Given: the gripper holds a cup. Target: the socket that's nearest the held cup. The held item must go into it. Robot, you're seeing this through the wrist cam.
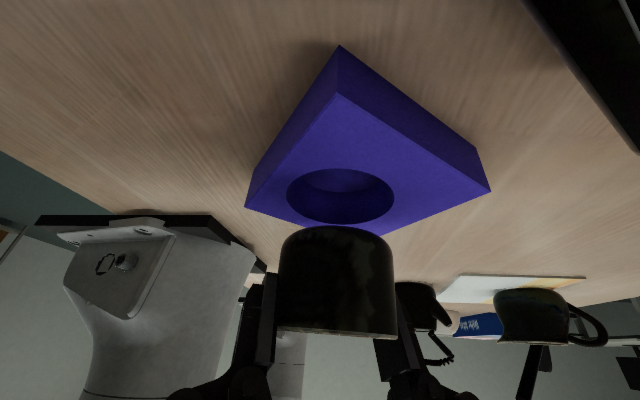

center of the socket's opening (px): (339, 201)
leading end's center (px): (336, 242)
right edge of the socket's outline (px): (393, 203)
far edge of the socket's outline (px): (338, 224)
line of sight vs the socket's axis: 59 degrees
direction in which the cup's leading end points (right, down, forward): [0.07, -0.87, 0.48]
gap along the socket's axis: 23 mm
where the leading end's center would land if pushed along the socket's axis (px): (337, 205)
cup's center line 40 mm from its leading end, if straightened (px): (333, 325)
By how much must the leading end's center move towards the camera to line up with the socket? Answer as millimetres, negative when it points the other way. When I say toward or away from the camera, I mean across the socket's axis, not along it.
4
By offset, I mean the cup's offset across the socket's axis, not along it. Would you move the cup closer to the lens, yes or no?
Yes
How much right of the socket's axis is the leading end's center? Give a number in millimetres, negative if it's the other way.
-1
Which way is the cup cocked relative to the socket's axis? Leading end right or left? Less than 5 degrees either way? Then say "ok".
ok
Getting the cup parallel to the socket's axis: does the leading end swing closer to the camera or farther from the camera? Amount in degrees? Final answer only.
farther, 2 degrees
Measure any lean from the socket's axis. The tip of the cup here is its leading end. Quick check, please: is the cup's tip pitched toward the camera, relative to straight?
Yes
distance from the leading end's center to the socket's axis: 4 mm
